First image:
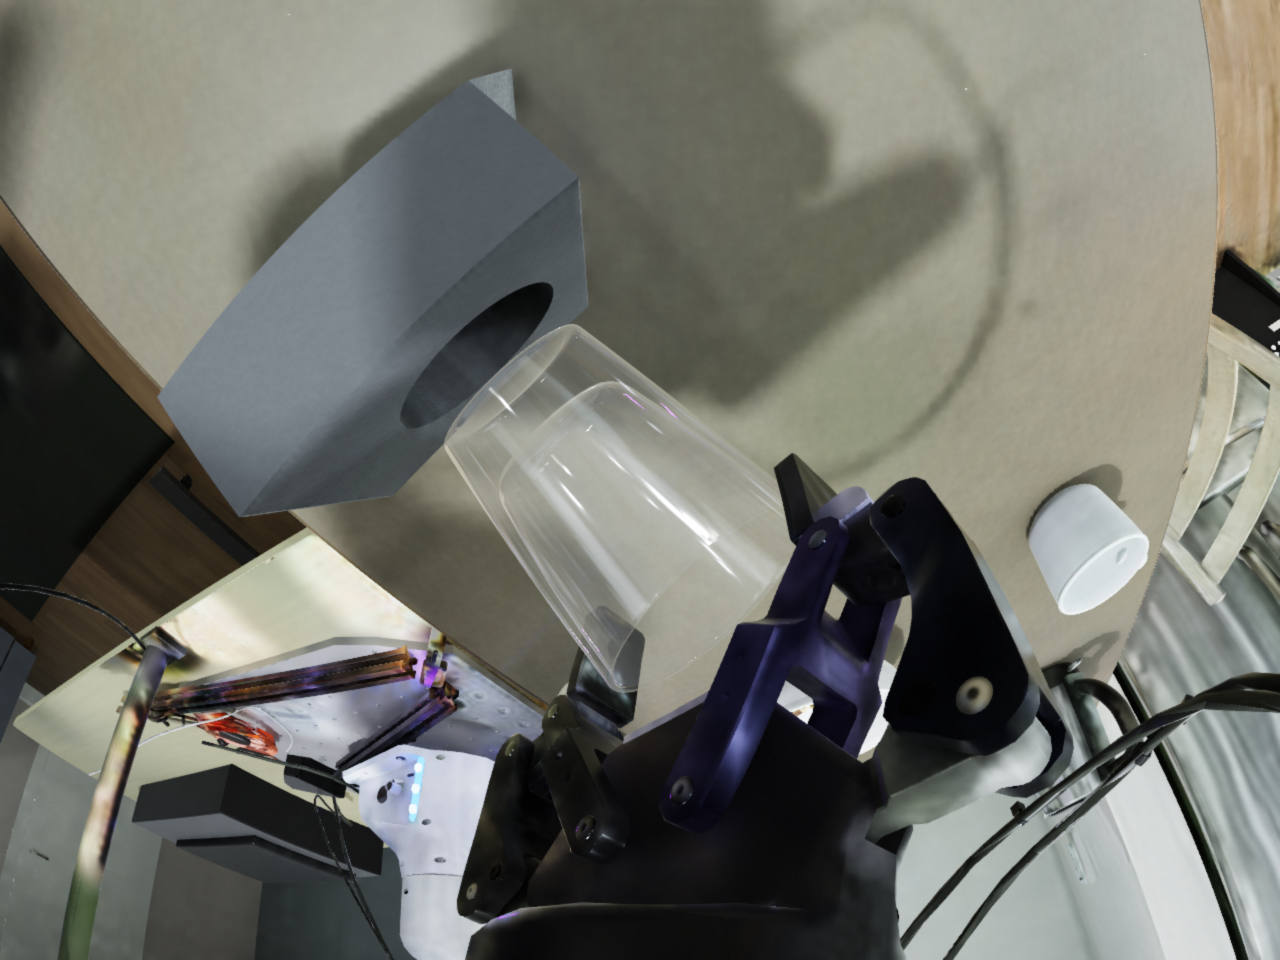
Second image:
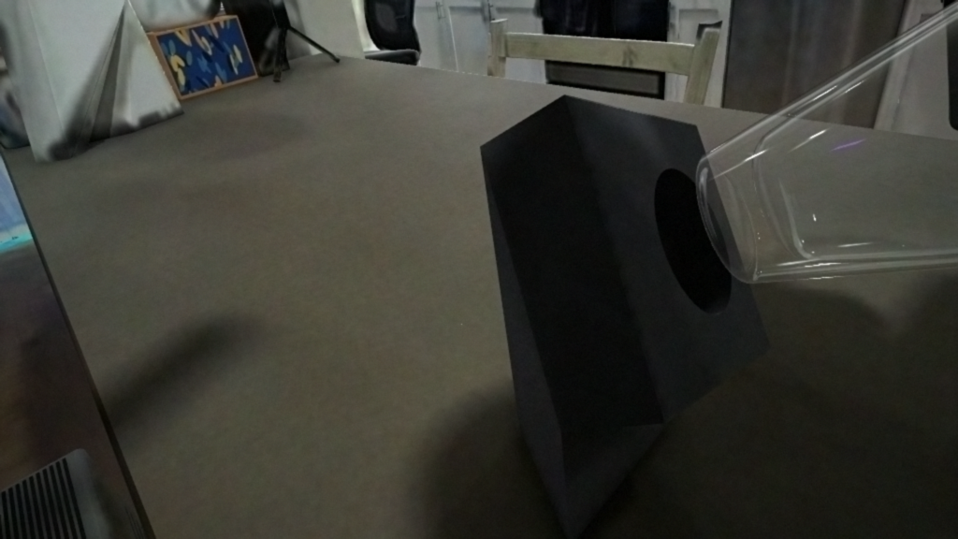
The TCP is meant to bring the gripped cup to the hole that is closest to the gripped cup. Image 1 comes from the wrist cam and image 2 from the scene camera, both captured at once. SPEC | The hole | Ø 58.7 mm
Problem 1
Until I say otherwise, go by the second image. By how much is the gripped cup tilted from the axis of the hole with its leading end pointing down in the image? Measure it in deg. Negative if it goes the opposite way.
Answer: -1
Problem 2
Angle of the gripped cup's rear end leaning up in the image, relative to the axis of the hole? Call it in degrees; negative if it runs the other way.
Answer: -1
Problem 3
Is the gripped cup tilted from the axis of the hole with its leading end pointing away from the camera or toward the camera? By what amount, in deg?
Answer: away, 1 degree
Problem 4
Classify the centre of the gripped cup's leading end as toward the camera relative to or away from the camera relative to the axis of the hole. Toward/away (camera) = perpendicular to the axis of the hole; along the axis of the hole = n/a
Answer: away
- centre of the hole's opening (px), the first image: (478, 357)
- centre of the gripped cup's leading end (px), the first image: (509, 385)
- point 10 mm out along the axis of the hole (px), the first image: (501, 381)
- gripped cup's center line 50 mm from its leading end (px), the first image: (632, 516)
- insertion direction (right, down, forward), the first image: [-0.69, -0.72, -0.06]
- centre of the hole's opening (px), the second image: (695, 240)
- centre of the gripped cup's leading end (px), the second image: (727, 218)
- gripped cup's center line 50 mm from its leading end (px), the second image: (888, 166)
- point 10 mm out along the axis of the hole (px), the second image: (721, 231)
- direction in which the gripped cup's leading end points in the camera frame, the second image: [-0.68, 0.26, 0.69]
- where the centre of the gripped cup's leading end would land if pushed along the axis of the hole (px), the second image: (693, 229)
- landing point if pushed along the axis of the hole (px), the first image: (478, 352)
